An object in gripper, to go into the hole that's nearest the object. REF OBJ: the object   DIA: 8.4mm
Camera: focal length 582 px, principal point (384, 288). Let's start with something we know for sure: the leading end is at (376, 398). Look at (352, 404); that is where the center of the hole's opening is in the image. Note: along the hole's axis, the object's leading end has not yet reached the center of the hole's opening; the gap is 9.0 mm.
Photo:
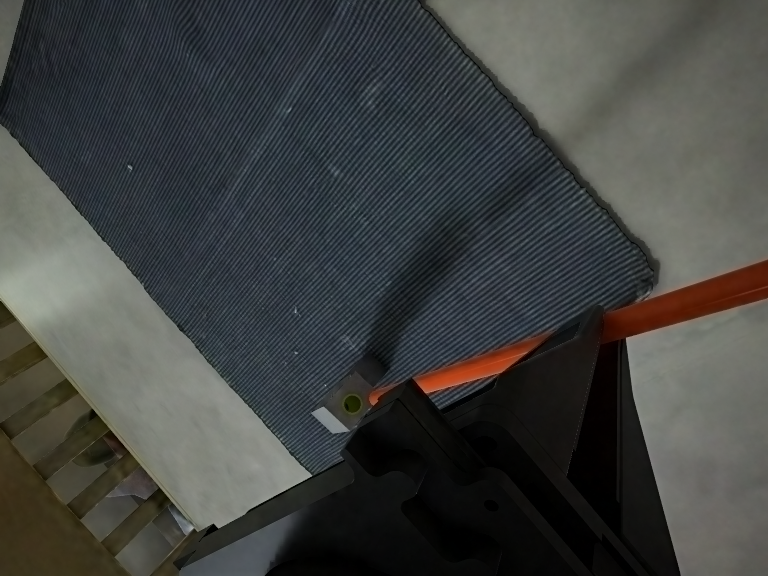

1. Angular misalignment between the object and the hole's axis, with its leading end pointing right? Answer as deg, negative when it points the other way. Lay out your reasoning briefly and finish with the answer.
Leading end at (376, 398)
50 mm back along its center line: (424, 384)
If it were straight, that would be at (400, 390)
The difference has a component of 25.0 px right
At about 2.14 px/mm, that's 25.0 / 2.14 = 11.7 mm
Its rear end leans asin(11.7 / 50) = 14° that way, so its leading end points left
So: -14

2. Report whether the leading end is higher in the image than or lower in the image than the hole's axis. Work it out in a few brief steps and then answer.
Leading end at (376, 398), hole at (352, 404)
Gap along the axis ≈ 9.0 mm
Pushed straight in, it lands at (372, 400)
Its miss has a component of 4.4 px up in the image
Scale that way ≈ 1.89 px/mm
Offset = 4.4 / 1.89 = 2.3 mm
So: higher

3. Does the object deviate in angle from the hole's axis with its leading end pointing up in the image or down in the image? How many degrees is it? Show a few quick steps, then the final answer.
Leading end at (376, 398)
50 mm back along its center line: (424, 384)
If it were straight, that would be at (400, 390)
The difference has a component of 7.0 px up in the image
At about 2.25 px/mm, that's 7.0 / 2.25 = 3.1 mm
Its rear end leans asin(3.1 / 50) = 4° that way, so its leading end points down in the image
So: 4° down

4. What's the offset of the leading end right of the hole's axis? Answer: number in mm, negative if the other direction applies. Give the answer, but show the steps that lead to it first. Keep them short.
Leading end at (376, 398), hole at (352, 404)
Gap along the axis ≈ 9.0 mm
Pushed straight in, it lands at (372, 400)
Its miss has a component of 20.3 px right
Scale that way ≈ 1.83 px/mm
Offset = 20.3 / 1.83 = 11.1 mm
So: 11.1
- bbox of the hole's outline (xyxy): [344, 395, 360, 412]
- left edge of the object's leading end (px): (369, 398)
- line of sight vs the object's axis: 27°
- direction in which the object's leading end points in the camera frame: [-0.45, 0.29, 0.84]
